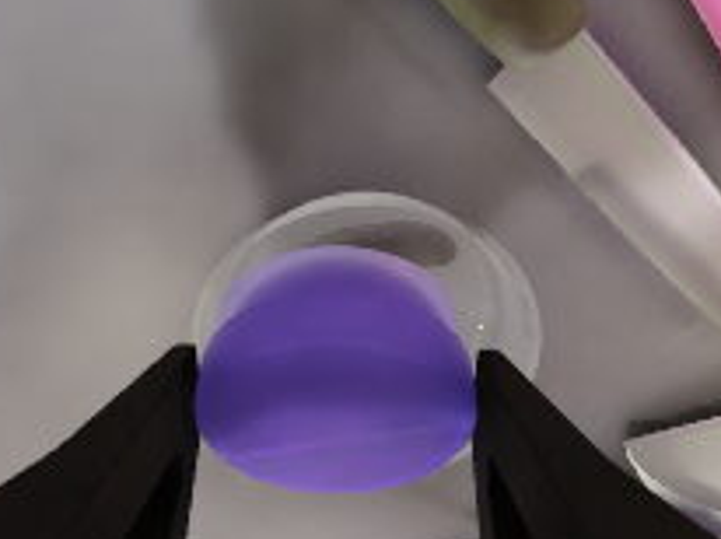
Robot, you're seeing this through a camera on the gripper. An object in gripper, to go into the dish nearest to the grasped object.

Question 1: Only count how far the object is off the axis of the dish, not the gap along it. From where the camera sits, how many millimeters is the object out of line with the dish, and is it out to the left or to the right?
4 mm, to the left
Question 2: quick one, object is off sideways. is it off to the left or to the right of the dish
to the left
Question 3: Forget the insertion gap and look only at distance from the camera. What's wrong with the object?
Too close to the camera.
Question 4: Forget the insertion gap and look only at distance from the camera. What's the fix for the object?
Move it away from the camera.
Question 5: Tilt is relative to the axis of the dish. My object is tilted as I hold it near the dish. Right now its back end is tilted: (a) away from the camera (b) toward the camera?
a
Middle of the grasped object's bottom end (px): x=337, y=326
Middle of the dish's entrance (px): x=365, y=351
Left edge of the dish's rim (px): x=200, y=357
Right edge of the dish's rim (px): x=531, y=346
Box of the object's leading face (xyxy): [219, 246, 455, 391]
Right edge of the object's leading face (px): x=456, y=325
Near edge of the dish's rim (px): x=362, y=204
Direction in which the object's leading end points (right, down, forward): [0.02, -0.68, 0.73]
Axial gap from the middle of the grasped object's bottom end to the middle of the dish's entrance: 6 mm
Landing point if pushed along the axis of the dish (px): x=337, y=303
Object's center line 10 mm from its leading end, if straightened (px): x=338, y=365
